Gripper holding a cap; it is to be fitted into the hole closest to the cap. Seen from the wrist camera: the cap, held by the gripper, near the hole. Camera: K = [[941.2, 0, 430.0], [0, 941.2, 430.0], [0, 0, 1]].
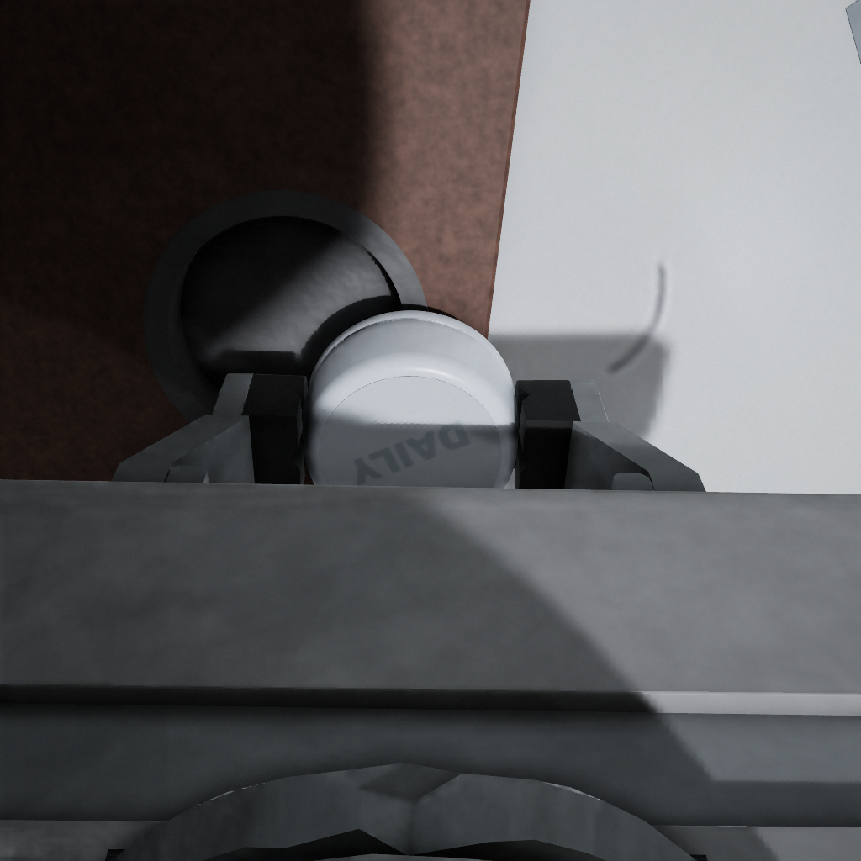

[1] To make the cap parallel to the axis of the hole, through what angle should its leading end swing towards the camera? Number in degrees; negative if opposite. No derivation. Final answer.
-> -8

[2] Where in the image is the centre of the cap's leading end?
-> [411, 404]

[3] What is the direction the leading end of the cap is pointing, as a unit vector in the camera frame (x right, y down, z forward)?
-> [-0.01, -0.52, 0.86]

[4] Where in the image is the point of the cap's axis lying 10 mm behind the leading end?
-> [410, 431]

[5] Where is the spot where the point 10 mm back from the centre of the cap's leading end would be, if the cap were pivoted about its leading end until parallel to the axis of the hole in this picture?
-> [412, 424]

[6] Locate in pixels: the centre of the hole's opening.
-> [287, 335]

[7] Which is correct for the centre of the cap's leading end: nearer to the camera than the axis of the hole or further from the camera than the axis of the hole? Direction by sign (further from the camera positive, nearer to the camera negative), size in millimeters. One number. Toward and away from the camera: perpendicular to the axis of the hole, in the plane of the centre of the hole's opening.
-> 9.0

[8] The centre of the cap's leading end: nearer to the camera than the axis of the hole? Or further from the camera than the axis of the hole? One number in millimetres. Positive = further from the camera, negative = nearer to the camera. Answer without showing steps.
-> 9.0

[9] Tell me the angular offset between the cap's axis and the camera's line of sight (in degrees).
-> 30

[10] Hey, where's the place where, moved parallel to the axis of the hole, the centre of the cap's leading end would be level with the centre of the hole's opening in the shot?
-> [410, 394]
